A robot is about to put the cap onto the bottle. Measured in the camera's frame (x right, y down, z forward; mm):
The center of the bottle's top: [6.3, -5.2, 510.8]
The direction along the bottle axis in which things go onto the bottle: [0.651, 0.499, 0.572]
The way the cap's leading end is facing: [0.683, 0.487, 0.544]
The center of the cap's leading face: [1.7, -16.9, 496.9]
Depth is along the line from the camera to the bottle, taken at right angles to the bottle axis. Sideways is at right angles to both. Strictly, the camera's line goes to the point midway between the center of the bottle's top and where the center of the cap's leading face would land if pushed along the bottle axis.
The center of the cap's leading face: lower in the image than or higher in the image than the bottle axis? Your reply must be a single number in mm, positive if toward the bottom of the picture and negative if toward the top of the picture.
-6.7

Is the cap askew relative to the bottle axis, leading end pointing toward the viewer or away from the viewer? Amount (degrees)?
toward, 2°

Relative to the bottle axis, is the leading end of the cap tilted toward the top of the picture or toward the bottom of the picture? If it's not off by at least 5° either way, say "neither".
neither

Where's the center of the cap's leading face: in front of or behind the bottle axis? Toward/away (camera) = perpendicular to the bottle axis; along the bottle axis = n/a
in front
